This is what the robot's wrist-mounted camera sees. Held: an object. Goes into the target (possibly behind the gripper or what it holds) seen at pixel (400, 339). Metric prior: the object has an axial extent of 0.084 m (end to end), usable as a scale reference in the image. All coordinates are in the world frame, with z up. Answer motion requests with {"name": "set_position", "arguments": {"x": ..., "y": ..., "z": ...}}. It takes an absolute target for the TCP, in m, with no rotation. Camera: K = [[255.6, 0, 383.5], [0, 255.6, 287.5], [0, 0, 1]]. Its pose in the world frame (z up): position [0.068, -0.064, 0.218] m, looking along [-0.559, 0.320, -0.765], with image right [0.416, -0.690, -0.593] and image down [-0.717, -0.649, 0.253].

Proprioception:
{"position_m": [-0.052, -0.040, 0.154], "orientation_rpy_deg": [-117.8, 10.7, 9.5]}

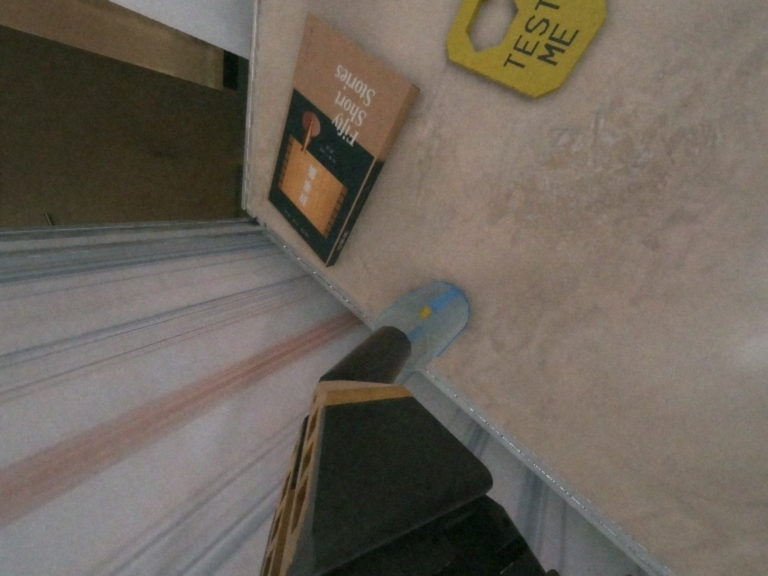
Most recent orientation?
[-117.8, 10.7, 9.5]
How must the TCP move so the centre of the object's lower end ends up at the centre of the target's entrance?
{"name": "set_position", "arguments": {"x": -0.045, "y": -0.042, "z": 0.149}}
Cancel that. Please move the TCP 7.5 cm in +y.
{"name": "set_position", "arguments": {"x": -0.052, "y": 0.035, "z": 0.154}}
